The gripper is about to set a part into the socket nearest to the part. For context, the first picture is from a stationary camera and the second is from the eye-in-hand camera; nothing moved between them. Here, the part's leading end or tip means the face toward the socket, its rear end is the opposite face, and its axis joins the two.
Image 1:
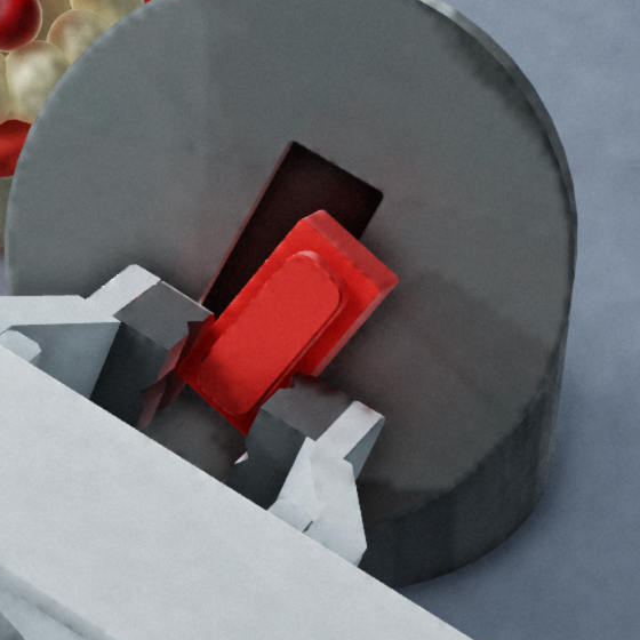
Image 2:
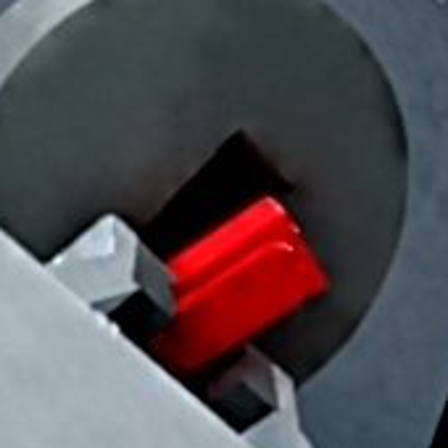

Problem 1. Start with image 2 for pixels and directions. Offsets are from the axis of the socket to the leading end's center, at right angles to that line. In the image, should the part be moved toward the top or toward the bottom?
Top
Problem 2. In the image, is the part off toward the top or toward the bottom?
Bottom
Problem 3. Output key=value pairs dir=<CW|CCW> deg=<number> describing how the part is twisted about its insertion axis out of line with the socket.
dir=CW deg=11
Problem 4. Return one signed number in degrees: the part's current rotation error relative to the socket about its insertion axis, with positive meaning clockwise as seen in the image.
11
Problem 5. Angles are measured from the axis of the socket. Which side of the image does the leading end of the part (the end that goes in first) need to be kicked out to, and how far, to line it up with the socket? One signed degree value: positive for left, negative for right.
10°
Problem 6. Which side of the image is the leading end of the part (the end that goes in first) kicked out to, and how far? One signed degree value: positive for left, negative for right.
-10°
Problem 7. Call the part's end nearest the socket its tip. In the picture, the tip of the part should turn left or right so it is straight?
left
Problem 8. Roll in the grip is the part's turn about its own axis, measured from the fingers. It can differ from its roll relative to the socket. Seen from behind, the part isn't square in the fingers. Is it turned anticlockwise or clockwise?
clockwise
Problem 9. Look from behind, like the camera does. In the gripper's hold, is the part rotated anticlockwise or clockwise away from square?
It's rotated clockwise by 12 degrees.
